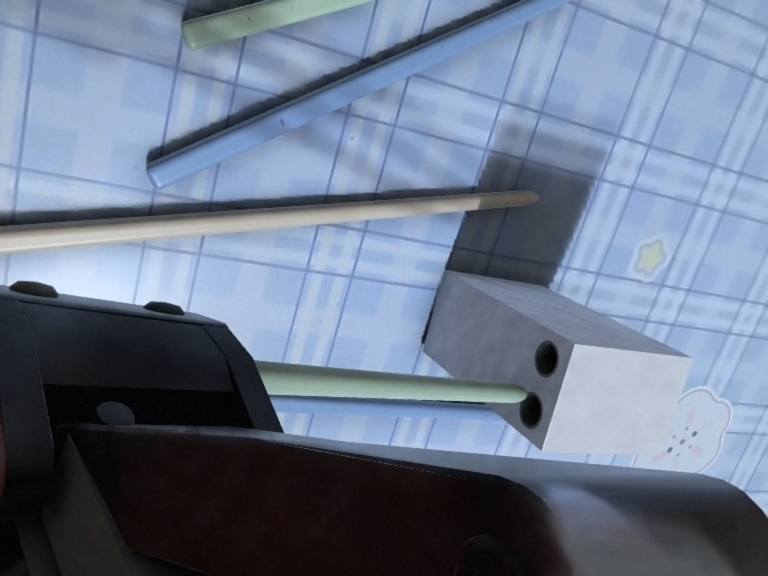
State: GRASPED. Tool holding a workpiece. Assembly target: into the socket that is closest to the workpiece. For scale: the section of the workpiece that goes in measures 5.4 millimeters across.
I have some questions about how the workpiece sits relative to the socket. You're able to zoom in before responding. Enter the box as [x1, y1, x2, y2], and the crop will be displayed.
[420, 330, 550, 460]
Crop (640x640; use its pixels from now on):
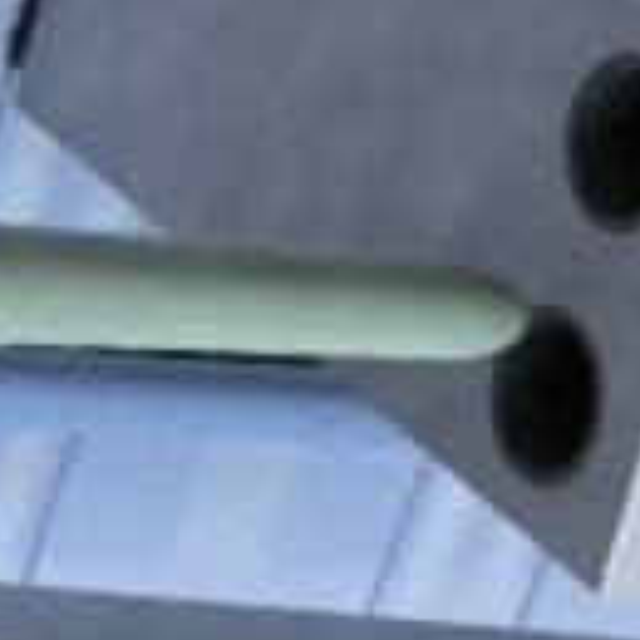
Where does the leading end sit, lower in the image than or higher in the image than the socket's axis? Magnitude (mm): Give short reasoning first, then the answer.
Leading end at (519, 315), socket at (545, 395)
Gap along the axis ≈ 2.0 mm
Pushed straight in, it lands at (547, 317)
Its miss has a component of 78.3 px toward the top of the picture
Scale that way ≈ 17.74 px/mm
Offset = 78.3 / 17.74 = 4.4 mm
Final answer: Higher, 4.4 mm
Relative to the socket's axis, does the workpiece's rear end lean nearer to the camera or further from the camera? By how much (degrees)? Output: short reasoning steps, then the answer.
If it were straight, the workpiece would be seen about 52° from end-on
It's seen about 35° from end-on
Its rear end leans 52 - 35 = 17° nearer to the camera, so its leading end points further from the camera
Final answer: Nearer, 17°
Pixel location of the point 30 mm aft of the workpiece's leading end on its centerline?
(177, 294)
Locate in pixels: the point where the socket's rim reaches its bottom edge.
(542, 473)
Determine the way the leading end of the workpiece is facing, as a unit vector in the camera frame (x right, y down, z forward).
[0.72, 0.14, 0.68]
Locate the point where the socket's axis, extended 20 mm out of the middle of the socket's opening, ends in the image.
(251, 377)
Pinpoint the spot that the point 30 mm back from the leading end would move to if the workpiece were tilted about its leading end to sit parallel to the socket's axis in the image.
(64, 281)
